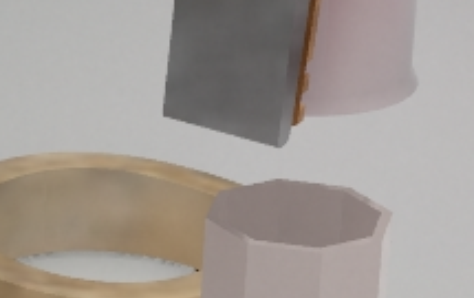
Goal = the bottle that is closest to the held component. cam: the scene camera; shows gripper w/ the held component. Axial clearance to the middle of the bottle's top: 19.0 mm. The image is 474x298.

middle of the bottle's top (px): x=299, y=214
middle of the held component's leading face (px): x=293, y=72
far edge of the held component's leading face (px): x=296, y=33
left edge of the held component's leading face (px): x=168, y=64
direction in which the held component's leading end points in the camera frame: [-0.08, 0.94, 0.33]
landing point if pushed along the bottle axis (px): x=283, y=212
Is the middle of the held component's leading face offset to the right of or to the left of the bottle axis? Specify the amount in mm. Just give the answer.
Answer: left, 2.0 mm
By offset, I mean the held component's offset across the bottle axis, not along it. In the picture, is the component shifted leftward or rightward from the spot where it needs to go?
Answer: It's shifted leftward.
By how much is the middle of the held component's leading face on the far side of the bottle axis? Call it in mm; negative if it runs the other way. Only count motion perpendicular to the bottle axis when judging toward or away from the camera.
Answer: 0.5
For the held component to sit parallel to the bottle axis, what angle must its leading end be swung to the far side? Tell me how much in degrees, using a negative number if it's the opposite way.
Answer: 1
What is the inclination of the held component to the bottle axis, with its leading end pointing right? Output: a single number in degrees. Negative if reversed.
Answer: 0
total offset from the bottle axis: 2.0 mm
